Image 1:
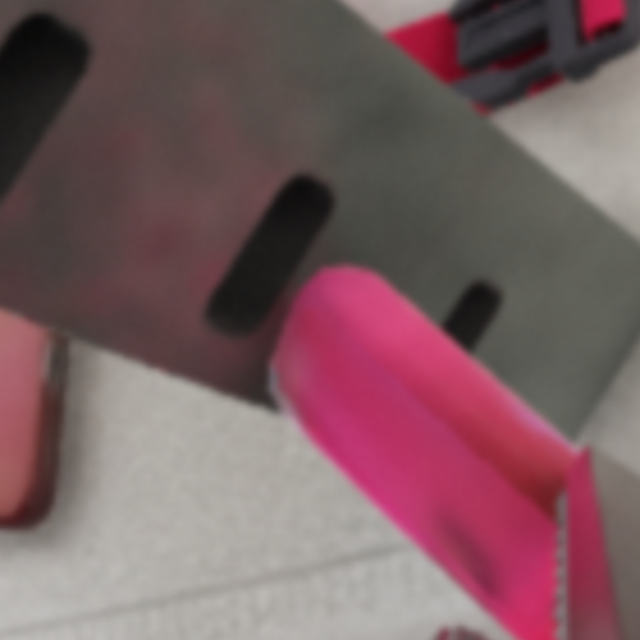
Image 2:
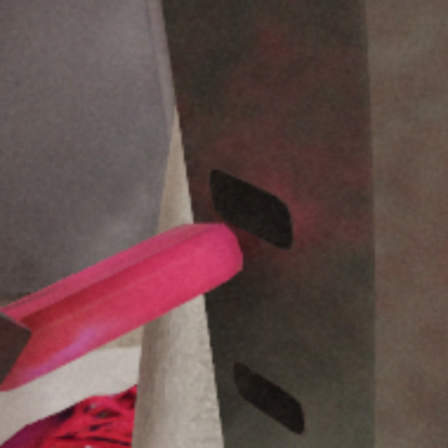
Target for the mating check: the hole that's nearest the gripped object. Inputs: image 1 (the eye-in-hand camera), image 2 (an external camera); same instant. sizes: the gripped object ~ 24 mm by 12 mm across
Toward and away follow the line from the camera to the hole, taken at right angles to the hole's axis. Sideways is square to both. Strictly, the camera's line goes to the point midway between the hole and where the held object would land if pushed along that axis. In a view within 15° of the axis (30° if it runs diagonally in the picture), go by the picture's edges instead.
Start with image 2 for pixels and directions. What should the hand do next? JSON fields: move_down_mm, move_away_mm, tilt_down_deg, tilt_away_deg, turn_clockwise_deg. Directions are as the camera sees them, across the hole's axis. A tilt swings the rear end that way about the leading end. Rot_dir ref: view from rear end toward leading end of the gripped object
{"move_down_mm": -2.9, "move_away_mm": -9.5, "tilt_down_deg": 4, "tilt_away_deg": -3, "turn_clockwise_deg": 25}
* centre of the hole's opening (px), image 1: [270, 257]
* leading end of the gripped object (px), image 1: [304, 320]
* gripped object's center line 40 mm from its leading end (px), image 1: [492, 495]
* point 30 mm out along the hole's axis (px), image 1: [419, 369]
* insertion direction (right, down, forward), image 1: [-0.77, -0.43, 0.46]
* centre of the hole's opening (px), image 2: [249, 208]
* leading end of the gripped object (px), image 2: [220, 242]
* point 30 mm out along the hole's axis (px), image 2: [140, 273]
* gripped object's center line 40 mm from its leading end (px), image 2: [63, 320]
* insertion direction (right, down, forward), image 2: [0.79, -0.36, 0.50]
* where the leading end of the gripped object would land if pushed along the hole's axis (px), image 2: [236, 232]
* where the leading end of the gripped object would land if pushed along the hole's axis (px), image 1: [282, 303]
